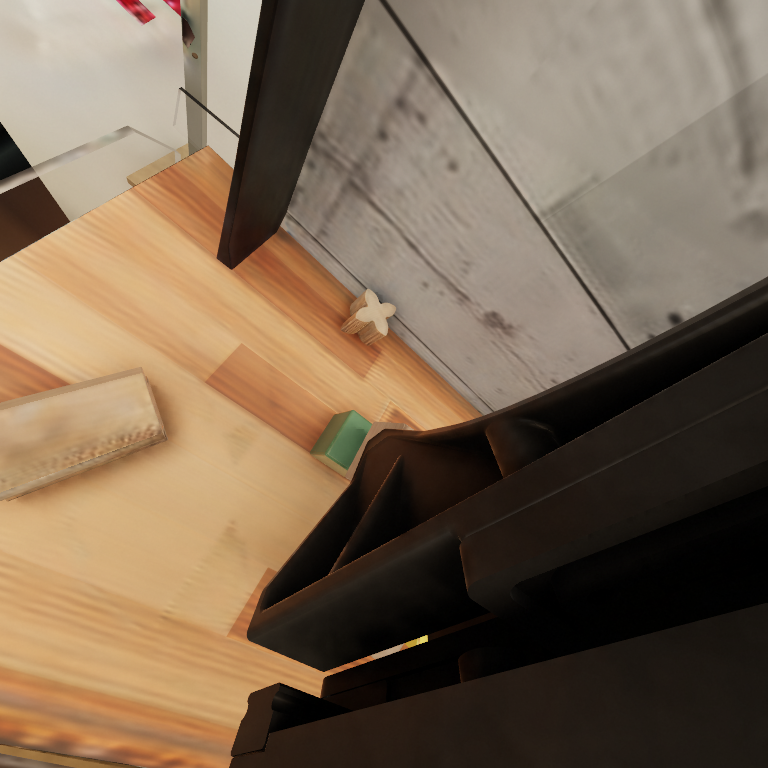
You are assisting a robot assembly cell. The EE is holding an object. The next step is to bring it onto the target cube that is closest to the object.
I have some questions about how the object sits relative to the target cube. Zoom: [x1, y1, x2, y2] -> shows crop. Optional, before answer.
[250, 360, 430, 540]
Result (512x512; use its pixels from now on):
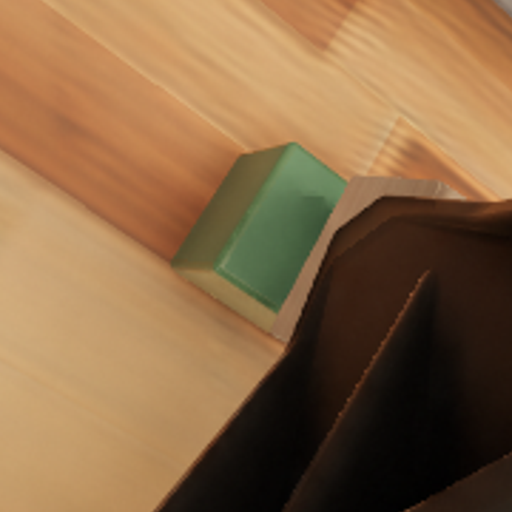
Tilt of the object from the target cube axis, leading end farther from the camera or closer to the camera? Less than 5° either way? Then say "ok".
ok
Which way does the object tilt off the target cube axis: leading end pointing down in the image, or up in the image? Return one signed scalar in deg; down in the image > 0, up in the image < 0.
-5.8
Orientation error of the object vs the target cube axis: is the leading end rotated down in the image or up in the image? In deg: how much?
up, 5.8°
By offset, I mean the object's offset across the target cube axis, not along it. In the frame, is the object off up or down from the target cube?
down
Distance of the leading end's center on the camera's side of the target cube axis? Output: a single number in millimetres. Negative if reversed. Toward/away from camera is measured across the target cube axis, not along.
-3
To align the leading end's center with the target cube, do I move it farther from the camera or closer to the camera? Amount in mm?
closer, 3 mm
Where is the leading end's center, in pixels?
(378, 290)
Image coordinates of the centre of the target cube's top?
(311, 241)
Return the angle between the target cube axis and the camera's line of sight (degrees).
26.2°
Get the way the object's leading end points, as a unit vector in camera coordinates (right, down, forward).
[-0.47, 0.08, 0.88]
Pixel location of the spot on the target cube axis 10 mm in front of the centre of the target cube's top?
(335, 242)
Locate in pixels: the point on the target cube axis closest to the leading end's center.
(364, 242)
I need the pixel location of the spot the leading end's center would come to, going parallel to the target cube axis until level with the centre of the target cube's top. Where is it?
(323, 284)
